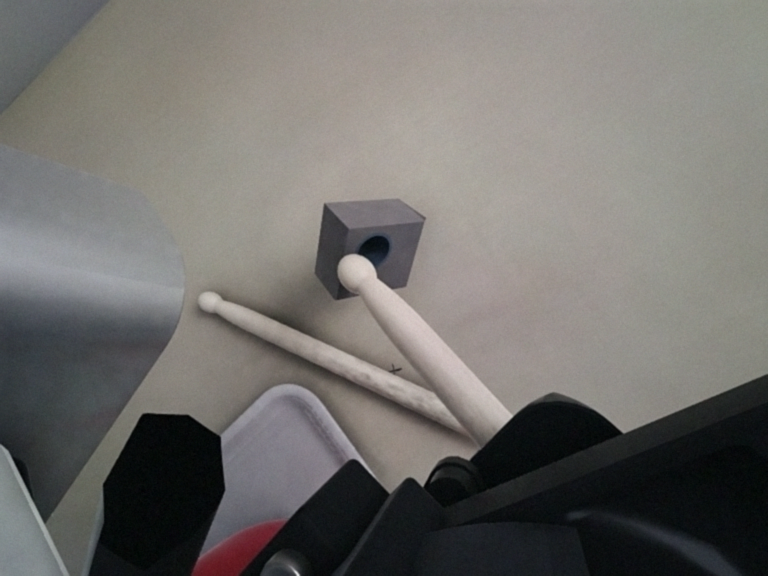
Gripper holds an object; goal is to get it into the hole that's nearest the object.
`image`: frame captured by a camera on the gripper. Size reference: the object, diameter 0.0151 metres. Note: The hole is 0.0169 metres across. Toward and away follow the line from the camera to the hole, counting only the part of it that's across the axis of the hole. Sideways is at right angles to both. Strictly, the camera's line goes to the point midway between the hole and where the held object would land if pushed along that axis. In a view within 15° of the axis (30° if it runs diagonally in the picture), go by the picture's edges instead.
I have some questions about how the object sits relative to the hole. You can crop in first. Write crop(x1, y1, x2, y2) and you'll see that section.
crop(250, 210, 420, 380)
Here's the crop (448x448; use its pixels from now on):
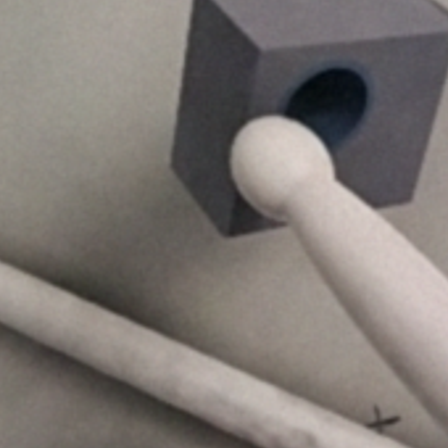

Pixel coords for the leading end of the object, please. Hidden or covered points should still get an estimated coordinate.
(250,132)

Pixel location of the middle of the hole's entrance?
(325,110)

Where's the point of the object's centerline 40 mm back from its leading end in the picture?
(392,293)

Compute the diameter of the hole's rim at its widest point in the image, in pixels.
98 px

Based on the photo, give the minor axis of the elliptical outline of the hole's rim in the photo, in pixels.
68 px

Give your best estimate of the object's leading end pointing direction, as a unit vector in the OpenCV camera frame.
[-0.57, -0.62, 0.54]

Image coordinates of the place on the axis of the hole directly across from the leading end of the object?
(334,119)

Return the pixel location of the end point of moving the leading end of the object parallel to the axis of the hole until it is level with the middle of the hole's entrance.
(242,123)

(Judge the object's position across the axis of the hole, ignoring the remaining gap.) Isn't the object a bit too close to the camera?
Yes

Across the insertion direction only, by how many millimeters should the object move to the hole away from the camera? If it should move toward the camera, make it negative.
+11 mm

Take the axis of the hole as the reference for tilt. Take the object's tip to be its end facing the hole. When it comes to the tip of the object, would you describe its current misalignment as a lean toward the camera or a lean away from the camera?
Toward

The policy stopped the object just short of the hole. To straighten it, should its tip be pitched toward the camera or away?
Its tip should be pitched away from the camera.
